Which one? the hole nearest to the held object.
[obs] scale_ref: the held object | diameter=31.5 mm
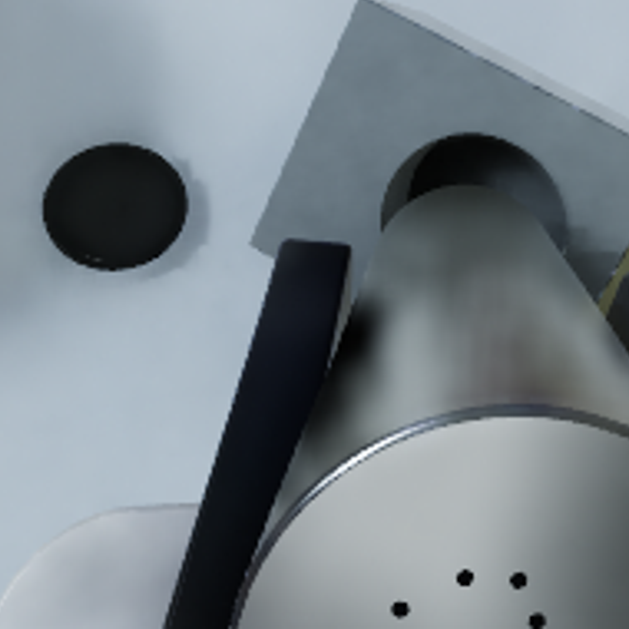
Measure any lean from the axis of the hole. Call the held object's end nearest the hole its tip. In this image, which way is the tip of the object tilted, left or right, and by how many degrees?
Left, 14.1 degrees
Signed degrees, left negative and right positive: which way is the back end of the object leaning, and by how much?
+14.1°
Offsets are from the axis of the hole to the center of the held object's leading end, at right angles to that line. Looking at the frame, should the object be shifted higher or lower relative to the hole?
Higher
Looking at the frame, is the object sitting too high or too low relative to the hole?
Too low
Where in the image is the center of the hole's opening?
[471, 228]
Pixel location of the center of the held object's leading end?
[464, 276]
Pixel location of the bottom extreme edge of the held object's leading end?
[464, 366]
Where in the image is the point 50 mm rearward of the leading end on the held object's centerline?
[481, 426]
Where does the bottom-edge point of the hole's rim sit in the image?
[472, 320]
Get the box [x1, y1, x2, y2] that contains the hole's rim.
[380, 133, 567, 320]
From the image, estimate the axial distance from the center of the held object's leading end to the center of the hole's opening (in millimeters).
7.4 mm
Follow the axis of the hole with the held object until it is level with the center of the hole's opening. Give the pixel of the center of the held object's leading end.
[473, 264]
